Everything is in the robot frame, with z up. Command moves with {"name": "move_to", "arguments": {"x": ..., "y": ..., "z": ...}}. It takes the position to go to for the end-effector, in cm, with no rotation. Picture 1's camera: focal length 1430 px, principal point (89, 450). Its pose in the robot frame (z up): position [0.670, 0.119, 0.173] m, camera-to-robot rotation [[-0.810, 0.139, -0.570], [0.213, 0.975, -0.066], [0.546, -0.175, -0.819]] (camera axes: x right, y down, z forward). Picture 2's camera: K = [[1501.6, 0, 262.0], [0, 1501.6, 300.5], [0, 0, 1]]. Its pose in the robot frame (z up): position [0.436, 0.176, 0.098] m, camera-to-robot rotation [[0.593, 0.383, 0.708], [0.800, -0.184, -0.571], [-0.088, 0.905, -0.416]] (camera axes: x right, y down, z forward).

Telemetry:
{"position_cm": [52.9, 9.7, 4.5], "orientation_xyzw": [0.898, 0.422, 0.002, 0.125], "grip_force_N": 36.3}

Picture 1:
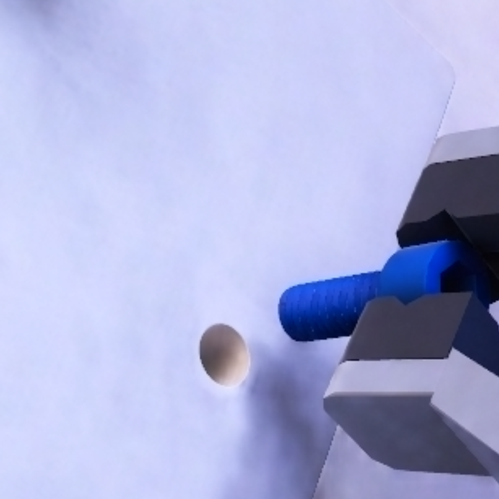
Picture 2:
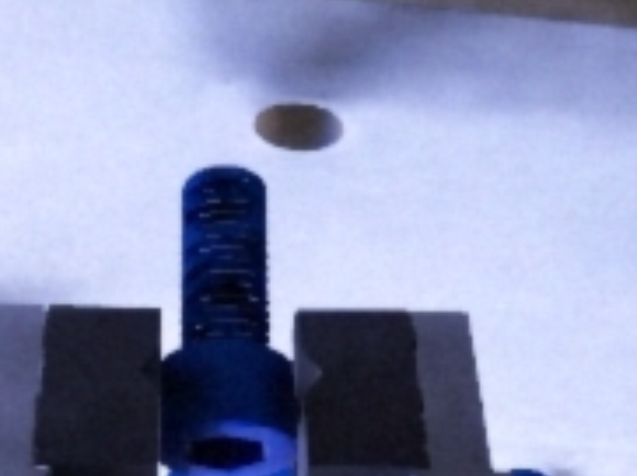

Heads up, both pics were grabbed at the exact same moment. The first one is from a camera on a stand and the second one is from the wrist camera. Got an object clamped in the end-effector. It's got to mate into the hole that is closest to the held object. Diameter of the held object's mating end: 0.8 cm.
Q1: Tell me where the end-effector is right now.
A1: [52.9, 9.7, 4.5]
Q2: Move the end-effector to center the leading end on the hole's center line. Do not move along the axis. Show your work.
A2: Now at [52.9, 9.7, 4.5]
Move by [0.7, 0.3, 0.0]
x: 52.9 + 0.7 = 53.6
y: 9.7 + 0.3 = 10.0
z: 4.5 + 0.0 = 4.5
Answer: {"name": "move_to", "arguments": {"x": 53.6, "y": 10.0, "z": 4.5}}
